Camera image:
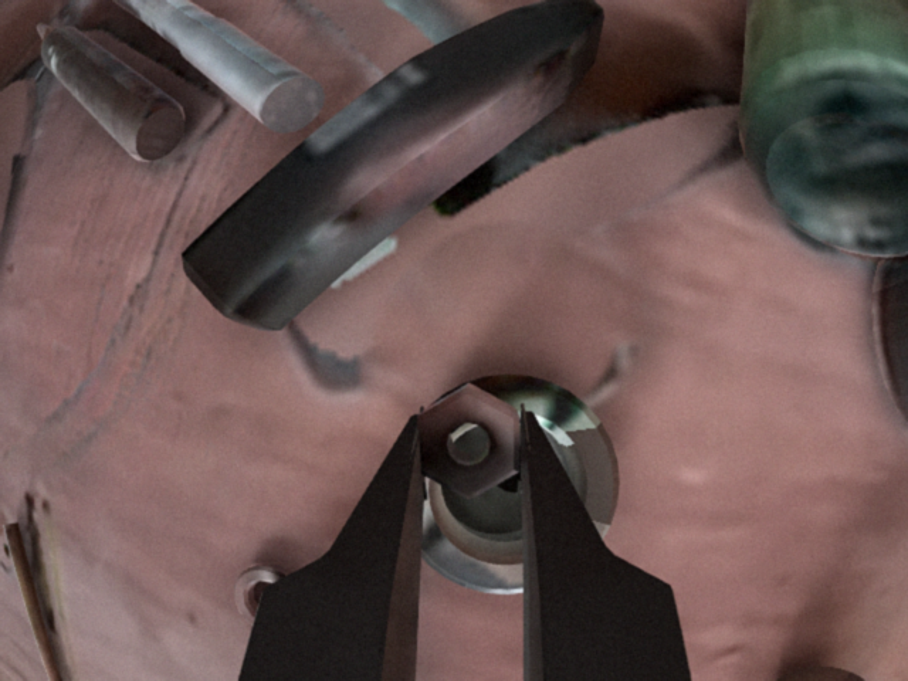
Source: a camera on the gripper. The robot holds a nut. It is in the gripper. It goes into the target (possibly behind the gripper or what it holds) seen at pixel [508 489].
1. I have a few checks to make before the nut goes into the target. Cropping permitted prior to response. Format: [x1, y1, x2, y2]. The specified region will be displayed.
[310, 130, 800, 620]
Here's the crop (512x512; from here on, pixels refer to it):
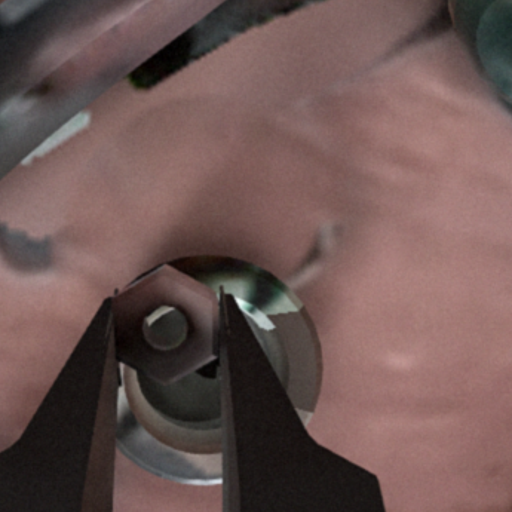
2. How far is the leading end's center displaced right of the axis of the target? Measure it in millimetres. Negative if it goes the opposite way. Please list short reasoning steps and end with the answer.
Leading end at [166, 316], target at [207, 375]
Gap along the axis ≈ 2.6 mm
Pushed straight in, it lands at [167, 316]
Its miss has a component of 40.2 px left
Scale that way ≈ 6.49 px/mm
Offset = 40.2 / 6.49 = 6.2 mm
So: -6.2
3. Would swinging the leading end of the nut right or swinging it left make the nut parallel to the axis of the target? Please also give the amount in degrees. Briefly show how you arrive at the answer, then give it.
Leading end at [166, 316]
10 mm back along its center line: [164, 329]
If it were straight, that would be at [164, 320]
The difference has a component of 0.5 px right
At about 7.77 px/mm, that's 0.5 / 7.77 = 0.1 mm
Its rear end leans asin(0.1 / 10) = 1° that way, so its leading end points left
So: right, 1 degree
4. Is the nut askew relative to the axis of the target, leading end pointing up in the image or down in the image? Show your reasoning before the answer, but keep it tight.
Leading end at [166, 316]
10 mm back along its center line: [164, 329]
If it were straight, that would be at [164, 320]
The difference has a component of 9.1 px down in the image
At about 7.7 px/mm, that's 9.1 / 7.7 = 1.2 mm
Its rear end leans asin(1.2 / 10) = 7° that way, so its leading end points up in the image
So: up
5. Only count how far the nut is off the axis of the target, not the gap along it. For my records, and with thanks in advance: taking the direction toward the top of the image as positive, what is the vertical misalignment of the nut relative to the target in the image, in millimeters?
+9.4 mm
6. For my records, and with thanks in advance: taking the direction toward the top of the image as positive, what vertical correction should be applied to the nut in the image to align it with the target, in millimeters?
-9.4 mm
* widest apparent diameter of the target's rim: 163 px
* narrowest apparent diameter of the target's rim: 156 px
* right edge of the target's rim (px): [288, 373]
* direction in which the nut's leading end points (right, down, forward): [0.06, 0.03, 1.00]
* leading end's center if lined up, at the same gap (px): [208, 378]
